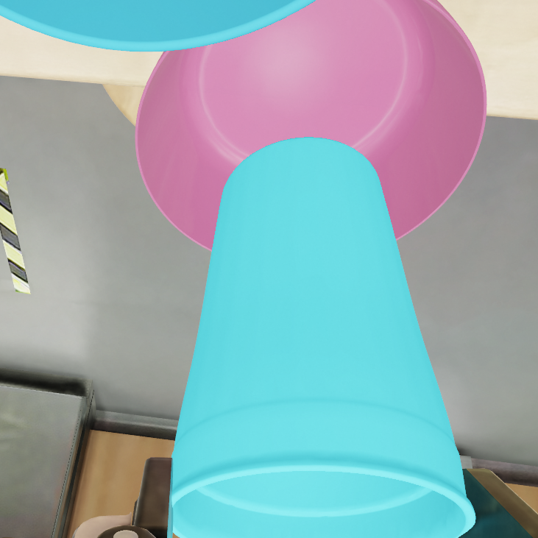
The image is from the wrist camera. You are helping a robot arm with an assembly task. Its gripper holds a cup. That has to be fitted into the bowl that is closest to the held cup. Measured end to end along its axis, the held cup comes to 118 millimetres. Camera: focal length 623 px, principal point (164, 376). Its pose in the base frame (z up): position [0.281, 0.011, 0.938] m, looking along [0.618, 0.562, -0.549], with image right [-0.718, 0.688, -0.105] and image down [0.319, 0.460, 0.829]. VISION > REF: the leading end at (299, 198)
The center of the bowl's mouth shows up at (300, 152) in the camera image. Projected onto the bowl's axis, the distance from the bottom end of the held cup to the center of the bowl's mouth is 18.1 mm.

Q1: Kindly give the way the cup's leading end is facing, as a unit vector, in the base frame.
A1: [-0.02, -0.04, -1.00]
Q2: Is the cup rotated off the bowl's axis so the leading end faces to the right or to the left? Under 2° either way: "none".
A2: none
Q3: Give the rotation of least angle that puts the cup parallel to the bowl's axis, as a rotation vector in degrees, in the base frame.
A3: [2, -1, 0]
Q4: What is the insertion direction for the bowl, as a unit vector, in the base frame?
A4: [0.00, 0.00, -1.00]
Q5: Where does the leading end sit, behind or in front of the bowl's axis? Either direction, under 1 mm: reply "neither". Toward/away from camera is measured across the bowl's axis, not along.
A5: Behind
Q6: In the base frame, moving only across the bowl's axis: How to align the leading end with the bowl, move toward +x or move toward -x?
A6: -x
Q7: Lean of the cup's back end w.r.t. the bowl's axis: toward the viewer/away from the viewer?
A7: Away
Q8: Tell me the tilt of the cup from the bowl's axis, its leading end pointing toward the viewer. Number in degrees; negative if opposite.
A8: 2.4
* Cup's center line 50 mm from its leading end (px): (302, 312)
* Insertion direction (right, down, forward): [0.11, -0.83, 0.55]
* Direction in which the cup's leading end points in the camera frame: [0.09, -0.85, 0.52]
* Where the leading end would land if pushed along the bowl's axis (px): (298, 164)
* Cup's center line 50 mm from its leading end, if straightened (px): (301, 308)
